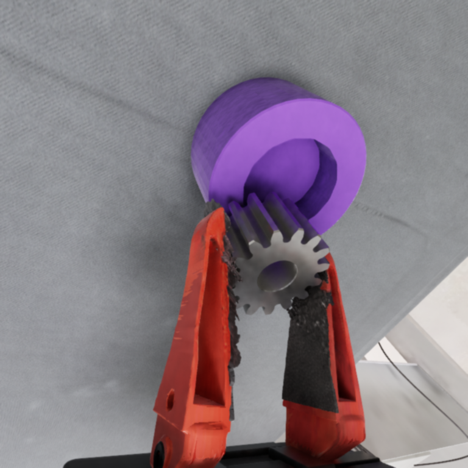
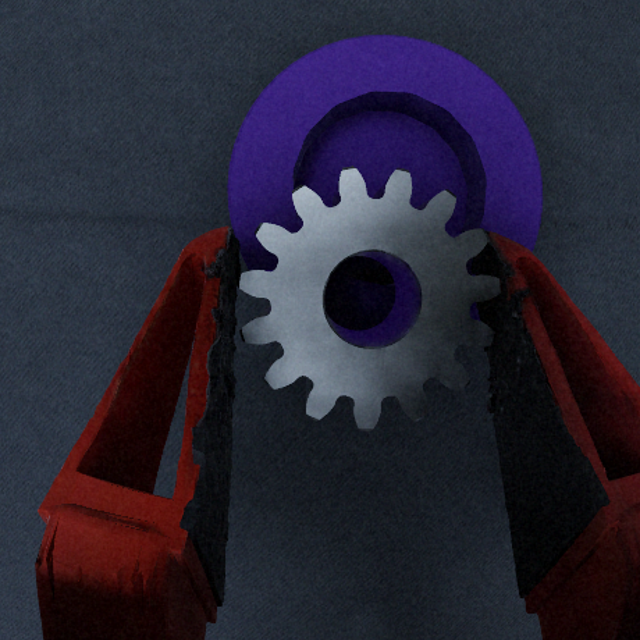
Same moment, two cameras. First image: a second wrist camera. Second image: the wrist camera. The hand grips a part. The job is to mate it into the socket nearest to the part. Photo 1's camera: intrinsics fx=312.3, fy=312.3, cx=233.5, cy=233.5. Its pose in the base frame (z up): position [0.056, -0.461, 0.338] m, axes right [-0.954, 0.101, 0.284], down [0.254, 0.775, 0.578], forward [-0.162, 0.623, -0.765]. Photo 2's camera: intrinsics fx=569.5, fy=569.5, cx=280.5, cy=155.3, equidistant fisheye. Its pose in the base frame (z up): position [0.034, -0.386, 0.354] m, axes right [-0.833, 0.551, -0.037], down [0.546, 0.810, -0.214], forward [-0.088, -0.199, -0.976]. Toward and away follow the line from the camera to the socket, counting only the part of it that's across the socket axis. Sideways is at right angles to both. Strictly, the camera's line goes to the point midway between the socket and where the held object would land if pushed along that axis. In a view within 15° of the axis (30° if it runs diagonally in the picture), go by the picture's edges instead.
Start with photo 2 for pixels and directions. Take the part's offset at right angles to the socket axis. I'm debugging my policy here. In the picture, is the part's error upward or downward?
Downward

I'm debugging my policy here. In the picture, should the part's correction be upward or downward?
Upward

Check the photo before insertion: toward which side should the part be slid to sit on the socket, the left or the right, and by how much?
The right, 8 mm

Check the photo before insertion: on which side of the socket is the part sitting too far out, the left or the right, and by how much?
The left, 8 mm

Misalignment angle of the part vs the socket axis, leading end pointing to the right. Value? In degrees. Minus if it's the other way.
+1

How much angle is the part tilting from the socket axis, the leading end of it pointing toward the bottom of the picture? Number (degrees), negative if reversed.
-1
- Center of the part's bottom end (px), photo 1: (254, 235)
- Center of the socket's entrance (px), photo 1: (291, 188)
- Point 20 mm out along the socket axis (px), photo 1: (314, 213)
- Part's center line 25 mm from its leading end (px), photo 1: (276, 275)
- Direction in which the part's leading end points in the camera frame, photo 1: [-0.27, -0.59, 0.76]
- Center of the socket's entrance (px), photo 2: (392, 185)
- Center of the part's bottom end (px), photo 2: (358, 293)
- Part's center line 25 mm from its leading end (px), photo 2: (372, 299)
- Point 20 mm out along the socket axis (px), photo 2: (408, 167)
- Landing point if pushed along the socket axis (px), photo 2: (355, 292)
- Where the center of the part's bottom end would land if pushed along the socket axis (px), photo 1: (250, 226)
